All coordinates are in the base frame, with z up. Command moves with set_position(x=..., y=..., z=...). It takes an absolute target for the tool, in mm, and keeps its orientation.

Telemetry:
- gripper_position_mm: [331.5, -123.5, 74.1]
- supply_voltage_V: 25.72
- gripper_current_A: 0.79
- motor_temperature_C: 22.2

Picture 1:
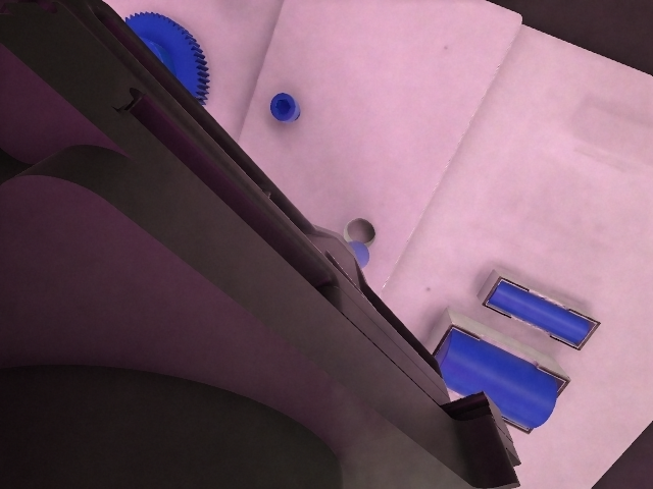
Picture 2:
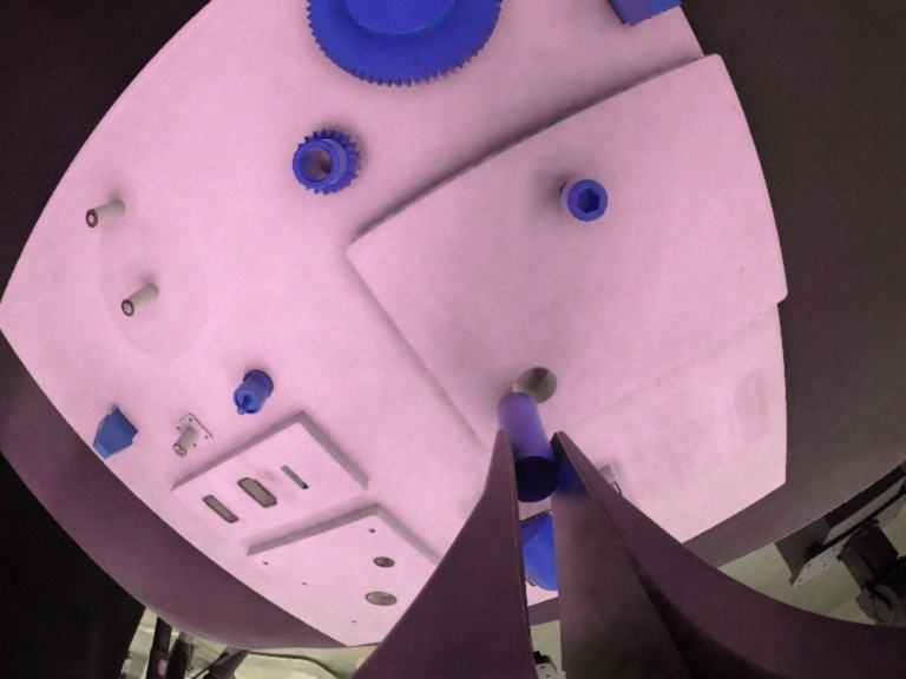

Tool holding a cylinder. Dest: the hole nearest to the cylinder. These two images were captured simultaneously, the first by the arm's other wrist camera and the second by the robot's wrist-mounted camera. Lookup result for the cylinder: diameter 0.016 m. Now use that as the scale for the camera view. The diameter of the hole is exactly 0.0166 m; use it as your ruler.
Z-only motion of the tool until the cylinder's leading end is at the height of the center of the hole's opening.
set_position(x=331.5, y=-123.5, z=69.2)
